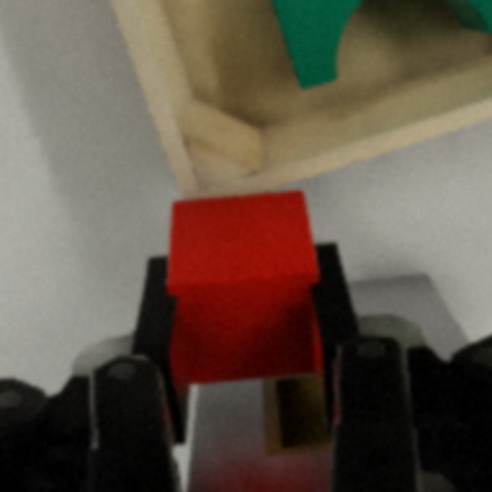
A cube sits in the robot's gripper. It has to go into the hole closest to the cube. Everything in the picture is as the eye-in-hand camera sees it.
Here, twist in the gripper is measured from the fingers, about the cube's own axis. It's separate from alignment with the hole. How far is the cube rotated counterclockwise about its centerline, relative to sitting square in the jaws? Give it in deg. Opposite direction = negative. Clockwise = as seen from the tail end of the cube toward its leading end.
0.2

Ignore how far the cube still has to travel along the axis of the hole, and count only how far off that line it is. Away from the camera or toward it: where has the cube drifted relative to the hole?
Away from it

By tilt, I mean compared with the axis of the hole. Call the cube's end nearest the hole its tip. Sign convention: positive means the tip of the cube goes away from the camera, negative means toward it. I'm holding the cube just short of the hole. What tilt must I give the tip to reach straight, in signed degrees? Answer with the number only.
-18.8

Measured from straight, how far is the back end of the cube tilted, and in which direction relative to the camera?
18.8°, toward the camera
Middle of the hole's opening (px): (345, 404)
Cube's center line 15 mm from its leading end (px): (245, 282)
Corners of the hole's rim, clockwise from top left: (273, 379), (401, 365), (428, 430), (278, 448)
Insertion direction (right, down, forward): [0.09, 0.97, 0.20]
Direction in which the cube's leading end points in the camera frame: [0.05, 0.86, 0.51]
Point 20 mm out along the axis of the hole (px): (339, 321)
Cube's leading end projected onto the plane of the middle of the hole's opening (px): (257, 388)
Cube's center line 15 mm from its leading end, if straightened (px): (243, 272)
